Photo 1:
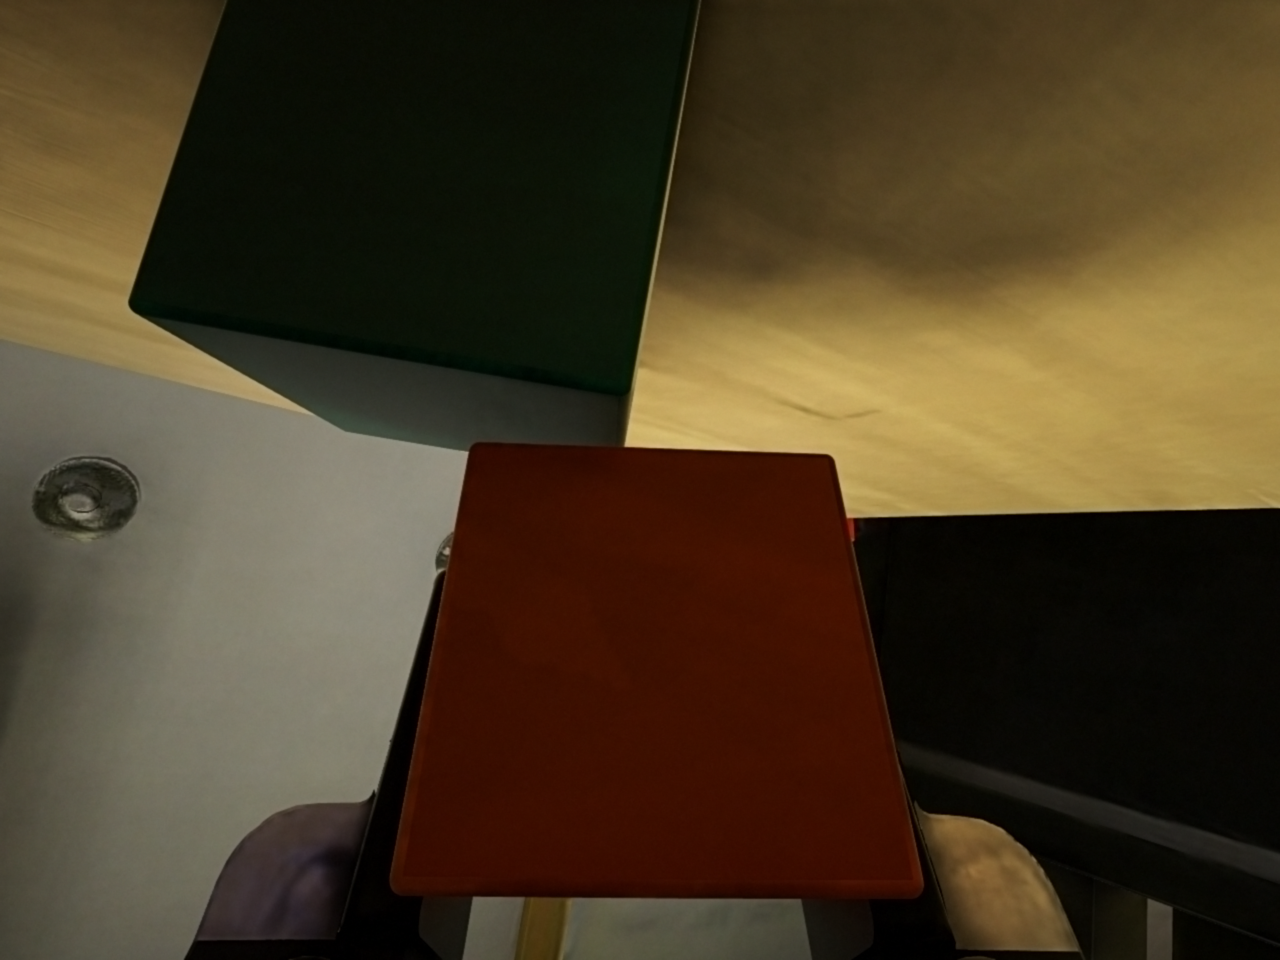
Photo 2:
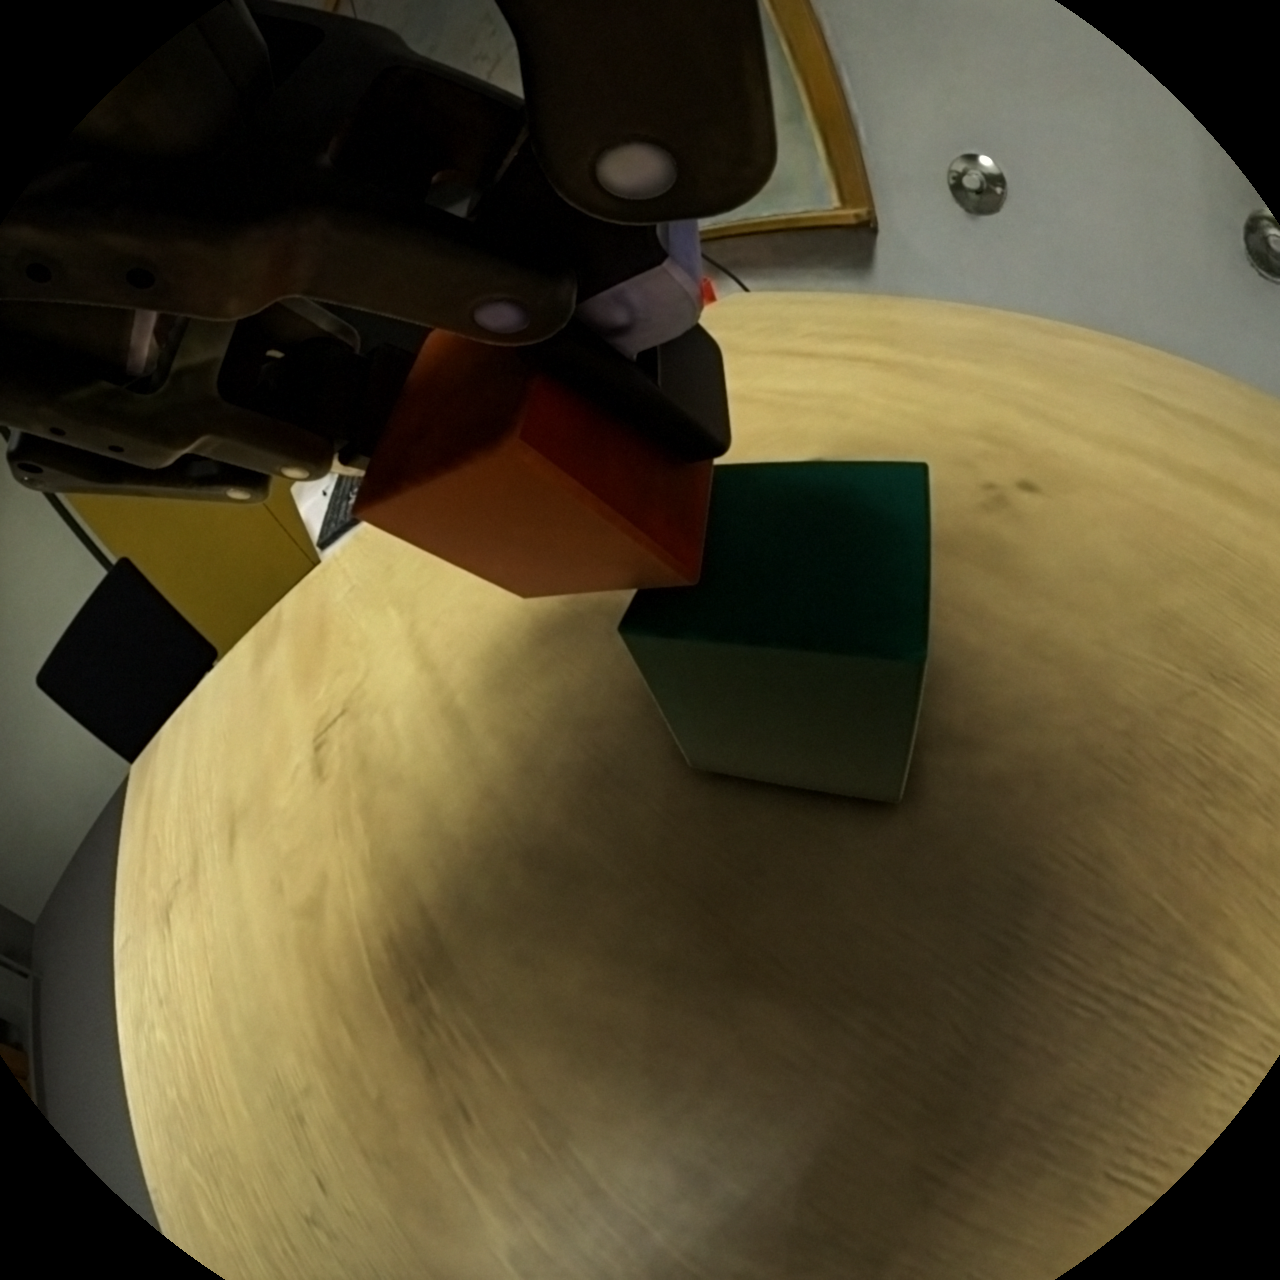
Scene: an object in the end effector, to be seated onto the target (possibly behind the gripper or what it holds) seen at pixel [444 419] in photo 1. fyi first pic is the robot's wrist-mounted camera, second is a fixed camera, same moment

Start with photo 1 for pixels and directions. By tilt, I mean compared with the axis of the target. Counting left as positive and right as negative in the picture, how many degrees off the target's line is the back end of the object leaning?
-3.6°
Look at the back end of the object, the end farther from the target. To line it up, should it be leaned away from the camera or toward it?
Away
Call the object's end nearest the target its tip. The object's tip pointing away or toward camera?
away
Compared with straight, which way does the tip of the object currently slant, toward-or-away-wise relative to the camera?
Away from the camera
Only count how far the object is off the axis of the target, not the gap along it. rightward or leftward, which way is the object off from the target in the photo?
rightward
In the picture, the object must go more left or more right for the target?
More left
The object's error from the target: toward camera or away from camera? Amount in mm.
Toward camera, 6 mm.
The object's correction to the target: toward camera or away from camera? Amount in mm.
Away from camera, 6 mm.
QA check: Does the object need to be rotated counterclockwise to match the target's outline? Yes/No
No
